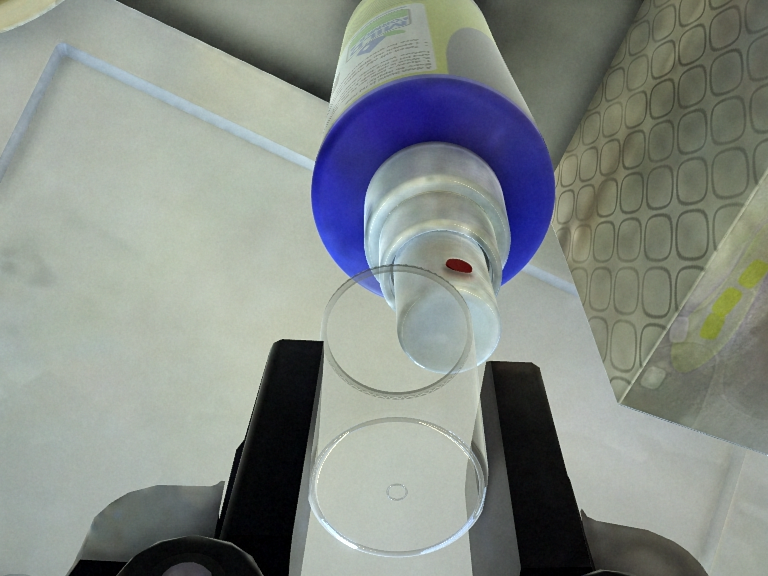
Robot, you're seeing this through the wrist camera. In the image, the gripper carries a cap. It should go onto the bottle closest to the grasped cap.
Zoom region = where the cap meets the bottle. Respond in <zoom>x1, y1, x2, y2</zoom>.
<zoom>180, 176, 580, 576</zoom>
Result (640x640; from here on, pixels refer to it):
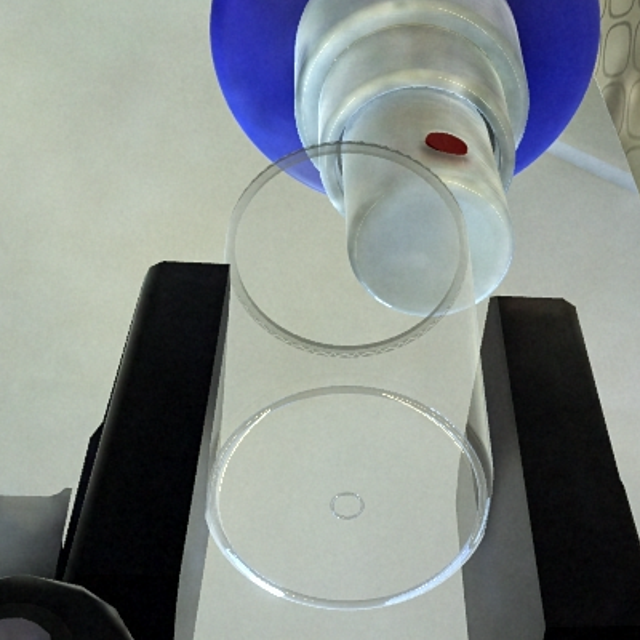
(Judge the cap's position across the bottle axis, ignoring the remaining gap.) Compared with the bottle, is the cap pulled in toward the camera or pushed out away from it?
Pulled in
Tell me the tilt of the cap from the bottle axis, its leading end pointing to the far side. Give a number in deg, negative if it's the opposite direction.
+2
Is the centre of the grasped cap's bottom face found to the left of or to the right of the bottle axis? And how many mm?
left, 8.0 mm
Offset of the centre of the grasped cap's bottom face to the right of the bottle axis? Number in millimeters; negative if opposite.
-8.0
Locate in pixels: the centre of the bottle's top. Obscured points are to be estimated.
(431, 251)
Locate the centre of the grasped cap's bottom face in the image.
(347, 251)
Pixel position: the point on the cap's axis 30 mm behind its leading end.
(347, 446)
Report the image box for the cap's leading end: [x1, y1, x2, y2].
[226, 141, 468, 352]
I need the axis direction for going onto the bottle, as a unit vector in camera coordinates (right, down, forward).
[0.01, -0.47, 0.88]
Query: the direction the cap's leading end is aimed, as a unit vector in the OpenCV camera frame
[0.01, -0.44, 0.90]
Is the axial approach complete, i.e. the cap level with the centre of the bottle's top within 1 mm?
yes
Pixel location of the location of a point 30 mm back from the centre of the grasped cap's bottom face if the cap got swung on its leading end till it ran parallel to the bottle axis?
(349, 454)
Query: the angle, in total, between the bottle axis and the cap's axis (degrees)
2°
